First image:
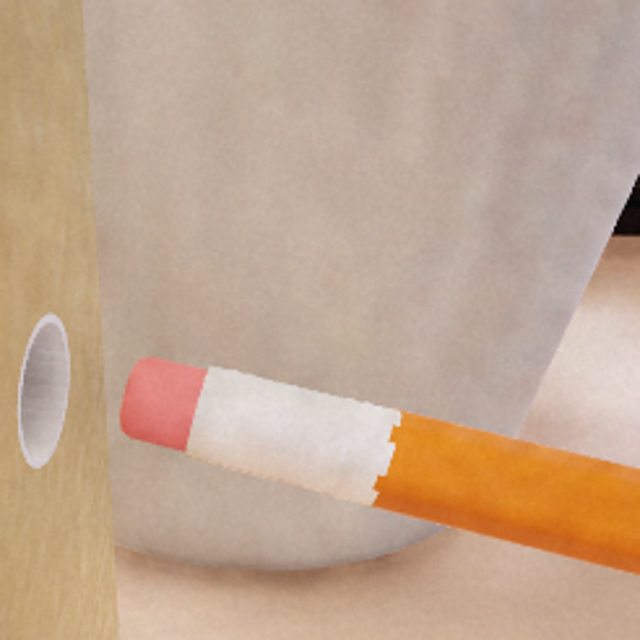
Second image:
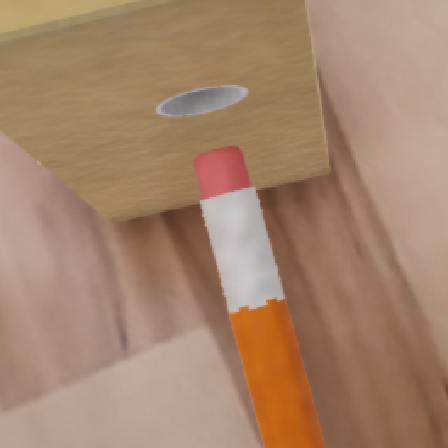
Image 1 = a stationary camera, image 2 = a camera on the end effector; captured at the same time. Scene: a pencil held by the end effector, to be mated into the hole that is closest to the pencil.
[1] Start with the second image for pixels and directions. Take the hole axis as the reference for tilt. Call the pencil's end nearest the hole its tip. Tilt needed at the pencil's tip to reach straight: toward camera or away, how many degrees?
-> Away, 10.3°

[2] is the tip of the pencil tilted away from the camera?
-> no

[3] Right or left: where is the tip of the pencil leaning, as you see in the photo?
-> left

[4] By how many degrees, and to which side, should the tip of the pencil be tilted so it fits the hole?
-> 2.8° to the right

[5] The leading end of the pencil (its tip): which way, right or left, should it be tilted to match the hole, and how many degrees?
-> Right, 2.8°
